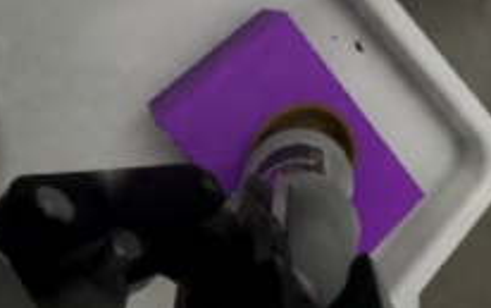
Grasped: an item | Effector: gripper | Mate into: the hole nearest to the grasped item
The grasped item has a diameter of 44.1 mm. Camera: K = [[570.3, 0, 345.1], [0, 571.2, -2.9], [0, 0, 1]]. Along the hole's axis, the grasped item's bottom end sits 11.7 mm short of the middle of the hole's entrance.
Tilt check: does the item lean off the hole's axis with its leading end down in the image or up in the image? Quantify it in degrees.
Up, 1°
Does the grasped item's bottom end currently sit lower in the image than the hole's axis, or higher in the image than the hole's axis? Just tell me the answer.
Lower
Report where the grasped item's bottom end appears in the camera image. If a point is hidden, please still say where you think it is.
(298, 181)
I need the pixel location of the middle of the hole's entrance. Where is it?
(304, 160)
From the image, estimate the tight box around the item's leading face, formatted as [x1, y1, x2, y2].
[243, 127, 352, 235]
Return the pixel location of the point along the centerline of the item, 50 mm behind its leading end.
(299, 238)
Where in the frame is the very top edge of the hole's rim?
(304, 108)
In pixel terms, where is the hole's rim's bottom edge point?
(304, 213)
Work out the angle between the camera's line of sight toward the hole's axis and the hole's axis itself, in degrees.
25°
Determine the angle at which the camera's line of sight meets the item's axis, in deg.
20°
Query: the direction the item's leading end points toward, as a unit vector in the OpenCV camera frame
[-0.09, -0.04, 1.00]
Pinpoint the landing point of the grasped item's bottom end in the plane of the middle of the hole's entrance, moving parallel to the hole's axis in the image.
(289, 173)
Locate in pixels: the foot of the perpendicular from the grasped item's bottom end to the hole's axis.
(313, 168)
